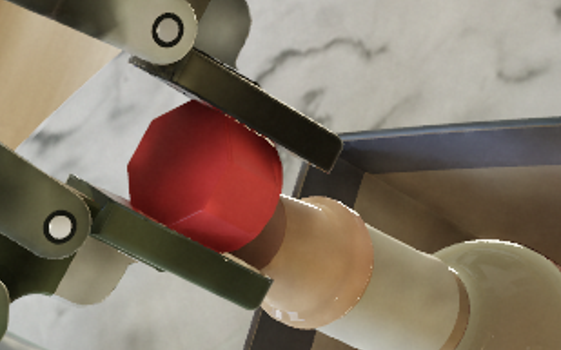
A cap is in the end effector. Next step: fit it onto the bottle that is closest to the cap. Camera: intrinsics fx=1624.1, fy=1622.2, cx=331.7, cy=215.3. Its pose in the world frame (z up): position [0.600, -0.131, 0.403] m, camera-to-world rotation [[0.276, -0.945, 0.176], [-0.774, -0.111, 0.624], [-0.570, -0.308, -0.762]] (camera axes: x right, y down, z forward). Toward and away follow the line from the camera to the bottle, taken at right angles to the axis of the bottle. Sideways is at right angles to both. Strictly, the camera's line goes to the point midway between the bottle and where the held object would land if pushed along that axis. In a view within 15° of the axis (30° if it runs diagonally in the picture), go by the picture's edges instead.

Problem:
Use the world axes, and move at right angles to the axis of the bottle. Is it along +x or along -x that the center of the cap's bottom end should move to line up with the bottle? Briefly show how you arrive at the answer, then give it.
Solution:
Move down in the image ≈ 5.0 mm, along [-0.97, 0.24, 0.00]
Move farther from the camera ≈ 3.2 mm, along [0.24, 0.97, 0.00]
x: 5.0 × -0.97 + 3.2 × 0.24 = -4.1 mm
So: -x
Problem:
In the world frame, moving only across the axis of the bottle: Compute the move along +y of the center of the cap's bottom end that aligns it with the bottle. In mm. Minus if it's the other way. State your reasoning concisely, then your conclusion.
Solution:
Move down in the image ≈ 5.0 mm, along [-0.97, 0.24, 0.00]
Move farther from the camera ≈ 3.2 mm, along [0.24, 0.97, 0.00]
y: 5.0 × 0.24 + 3.2 × 0.97 = 4.3 mm
So: 4.3
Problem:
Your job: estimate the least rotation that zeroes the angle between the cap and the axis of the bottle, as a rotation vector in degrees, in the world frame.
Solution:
[1, -1, 0]
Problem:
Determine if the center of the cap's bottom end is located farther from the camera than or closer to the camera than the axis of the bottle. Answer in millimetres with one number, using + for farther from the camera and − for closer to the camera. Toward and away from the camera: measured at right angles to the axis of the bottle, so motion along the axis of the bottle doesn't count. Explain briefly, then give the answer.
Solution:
Leading end at (230, 192), bottle at (248, 231)
Gap along the axis ≈ 12.5 mm
Pushed straight on, it lands at (272, 213)
Its miss has a component of 12.7 px closer to the camera
Scale that way ≈ 3.93 px/mm
Offset = 12.7 / 3.93 = 3.2 mm
So: -3.2
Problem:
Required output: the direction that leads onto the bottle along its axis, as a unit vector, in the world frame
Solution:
[0.00, 0.00, -1.00]
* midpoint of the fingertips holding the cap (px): (276, 216)
